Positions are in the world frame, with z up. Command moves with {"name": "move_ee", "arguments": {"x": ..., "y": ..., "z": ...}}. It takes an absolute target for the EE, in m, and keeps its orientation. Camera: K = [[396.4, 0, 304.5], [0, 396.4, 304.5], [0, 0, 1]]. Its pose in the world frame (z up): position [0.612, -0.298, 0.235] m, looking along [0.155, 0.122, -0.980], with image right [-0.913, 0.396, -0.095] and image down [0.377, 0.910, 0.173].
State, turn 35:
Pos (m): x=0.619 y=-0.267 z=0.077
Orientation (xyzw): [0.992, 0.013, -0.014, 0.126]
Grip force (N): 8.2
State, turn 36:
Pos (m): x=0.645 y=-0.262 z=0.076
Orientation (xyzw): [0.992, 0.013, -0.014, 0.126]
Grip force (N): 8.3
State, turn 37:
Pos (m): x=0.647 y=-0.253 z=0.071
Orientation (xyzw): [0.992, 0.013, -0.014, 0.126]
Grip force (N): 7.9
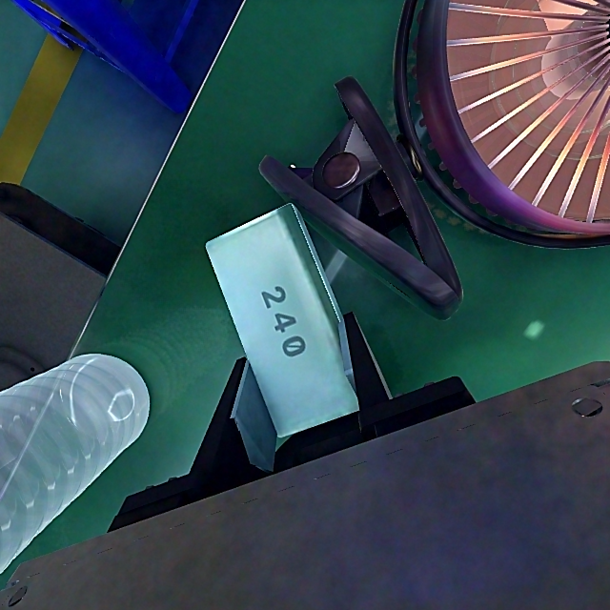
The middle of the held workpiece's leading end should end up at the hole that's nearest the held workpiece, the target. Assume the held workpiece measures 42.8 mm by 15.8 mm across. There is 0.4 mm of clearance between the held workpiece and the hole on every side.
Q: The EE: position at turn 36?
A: x=0.645 y=-0.262 z=0.076
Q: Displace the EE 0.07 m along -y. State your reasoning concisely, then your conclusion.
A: Now at x=0.647 y=-0.253 z=0.071
Move by x=0.000 y=-0.070 z=0.000
x: 0.647 + 0.000 = 0.647
y: -0.253 - 0.070 = -0.323
z: 0.071 + 0.000 = 0.071
Answer: {"name": "move_ee", "arguments": {"x": 0.647, "y": -0.323, "z": 0.071}}
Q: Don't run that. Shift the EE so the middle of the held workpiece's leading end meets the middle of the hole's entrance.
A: {"name": "move_ee", "arguments": {"x": 0.646, "y": -0.242, "z": 0.074}}
